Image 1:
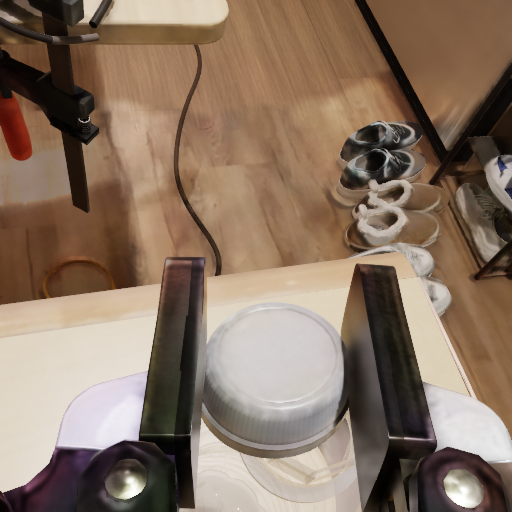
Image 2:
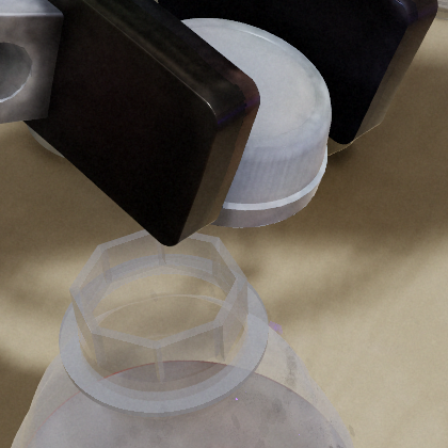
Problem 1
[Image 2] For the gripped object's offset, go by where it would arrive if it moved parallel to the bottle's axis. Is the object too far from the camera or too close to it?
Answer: Too far from the camera, by 8.8 mm.
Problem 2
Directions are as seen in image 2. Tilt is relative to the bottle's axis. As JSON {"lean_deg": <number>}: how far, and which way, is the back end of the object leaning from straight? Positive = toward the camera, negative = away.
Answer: {"lean_deg": 4}
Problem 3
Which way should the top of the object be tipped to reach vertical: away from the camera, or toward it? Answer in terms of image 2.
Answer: away
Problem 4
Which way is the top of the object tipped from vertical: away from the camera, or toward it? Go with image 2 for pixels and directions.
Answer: toward
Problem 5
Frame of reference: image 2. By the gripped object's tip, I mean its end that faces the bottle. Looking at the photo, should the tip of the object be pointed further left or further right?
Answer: It should be pointed further right.
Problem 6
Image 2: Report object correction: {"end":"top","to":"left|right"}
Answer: {"end":"top","to":"left"}
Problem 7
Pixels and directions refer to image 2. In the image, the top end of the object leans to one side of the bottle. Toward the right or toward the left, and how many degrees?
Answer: Toward the right, 16°
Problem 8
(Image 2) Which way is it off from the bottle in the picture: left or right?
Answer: Right
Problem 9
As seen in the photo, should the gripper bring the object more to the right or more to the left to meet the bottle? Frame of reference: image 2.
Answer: It should bring it more to the left.
